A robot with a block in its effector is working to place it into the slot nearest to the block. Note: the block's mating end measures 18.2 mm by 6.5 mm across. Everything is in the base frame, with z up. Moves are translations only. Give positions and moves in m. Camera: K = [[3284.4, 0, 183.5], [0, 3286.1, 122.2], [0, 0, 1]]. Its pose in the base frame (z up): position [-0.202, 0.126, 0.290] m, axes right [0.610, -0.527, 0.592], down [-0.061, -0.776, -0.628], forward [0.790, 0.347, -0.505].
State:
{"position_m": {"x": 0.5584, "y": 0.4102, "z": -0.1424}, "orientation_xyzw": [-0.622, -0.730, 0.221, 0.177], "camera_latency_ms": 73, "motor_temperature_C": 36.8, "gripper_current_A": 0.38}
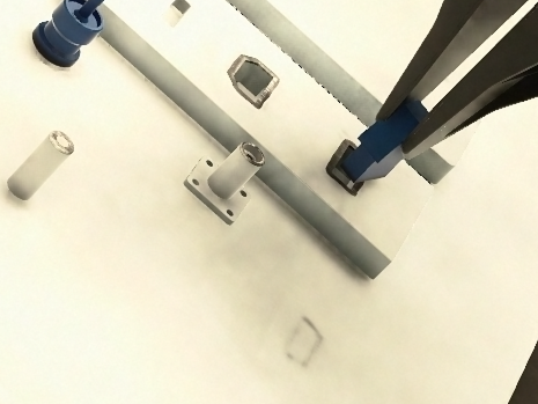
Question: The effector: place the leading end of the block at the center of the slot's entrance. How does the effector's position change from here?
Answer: {"x": -0.0003, "y": 0.0034, "z": -0.0022}
